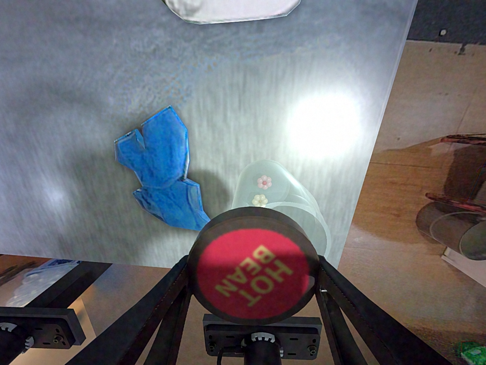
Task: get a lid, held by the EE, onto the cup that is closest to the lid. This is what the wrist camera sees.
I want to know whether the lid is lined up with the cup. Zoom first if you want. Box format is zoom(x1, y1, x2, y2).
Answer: zoom(110, 75, 400, 365)
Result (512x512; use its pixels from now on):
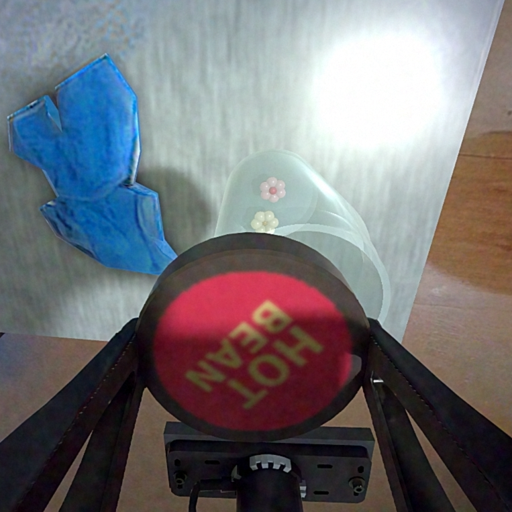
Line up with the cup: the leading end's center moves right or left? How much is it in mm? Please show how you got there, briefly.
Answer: Leading end at [250, 329], cup at [302, 302]
Gap along the axis ≈ 6.0 mm
Pushed straight on, it lands at [250, 316]
Its miss has a component of 53.1 px left
Scale that way ≈ 2.85 px/mm
Offset = 53.1 / 2.85 = 18.6 mm
Answer: 18.6 mm right
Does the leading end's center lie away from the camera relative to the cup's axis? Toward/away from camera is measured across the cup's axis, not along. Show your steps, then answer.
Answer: Leading end at [250, 329], cup at [302, 302]
Gap along the axis ≈ 6.0 mm
Pushed straight on, it lands at [250, 316]
Its miss has a component of 8.4 px away from the camera
Scale that way ≈ 2.36 px/mm
Offset = 8.4 / 2.36 = 3.6 mm
Answer: Yes
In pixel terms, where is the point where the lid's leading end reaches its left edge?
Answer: [148, 340]
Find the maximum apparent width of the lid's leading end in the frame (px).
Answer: 213
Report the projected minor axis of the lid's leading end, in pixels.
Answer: 176
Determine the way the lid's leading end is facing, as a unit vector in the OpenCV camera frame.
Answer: [0.03, -0.28, 0.96]
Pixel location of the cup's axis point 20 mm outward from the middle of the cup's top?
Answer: [315, 350]
